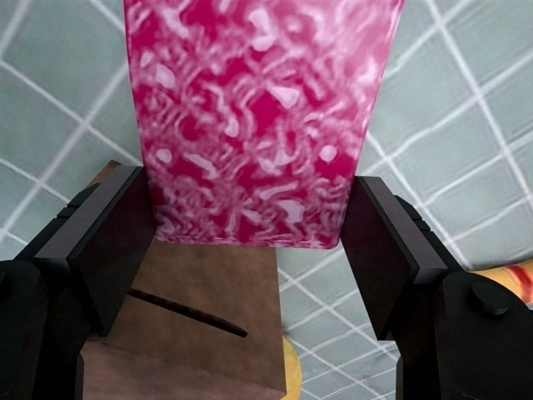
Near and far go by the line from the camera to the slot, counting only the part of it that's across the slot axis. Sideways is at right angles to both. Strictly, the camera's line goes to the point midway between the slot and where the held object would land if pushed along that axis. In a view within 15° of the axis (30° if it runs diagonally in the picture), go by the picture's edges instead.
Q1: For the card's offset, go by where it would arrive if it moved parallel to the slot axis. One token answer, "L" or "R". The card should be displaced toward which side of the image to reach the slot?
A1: L

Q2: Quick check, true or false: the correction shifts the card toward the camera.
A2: True

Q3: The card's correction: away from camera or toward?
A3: Toward the camera.

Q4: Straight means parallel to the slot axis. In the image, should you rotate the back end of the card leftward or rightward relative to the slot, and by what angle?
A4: Rightward, 26.0°
